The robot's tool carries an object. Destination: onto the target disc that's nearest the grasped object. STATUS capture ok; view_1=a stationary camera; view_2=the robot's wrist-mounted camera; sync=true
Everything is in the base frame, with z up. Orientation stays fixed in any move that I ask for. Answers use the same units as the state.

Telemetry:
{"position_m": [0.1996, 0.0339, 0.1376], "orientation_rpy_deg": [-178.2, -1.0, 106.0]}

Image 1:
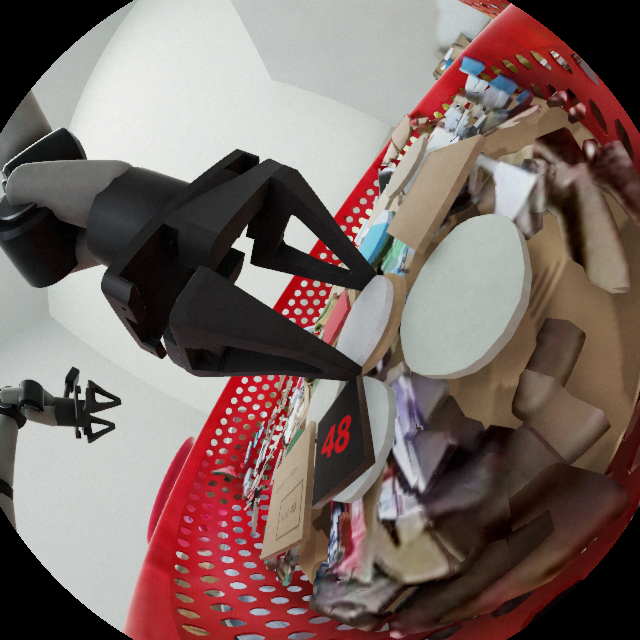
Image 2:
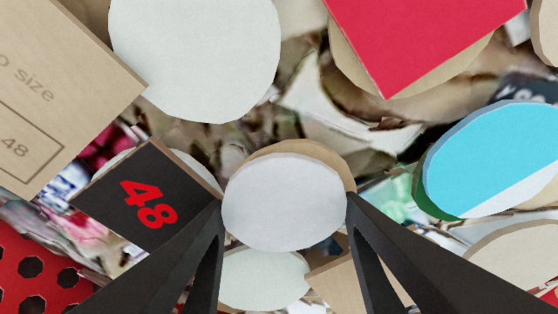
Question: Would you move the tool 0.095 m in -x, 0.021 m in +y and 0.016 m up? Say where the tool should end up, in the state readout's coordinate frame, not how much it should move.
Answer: [0.1046, 0.0549, 0.1536]
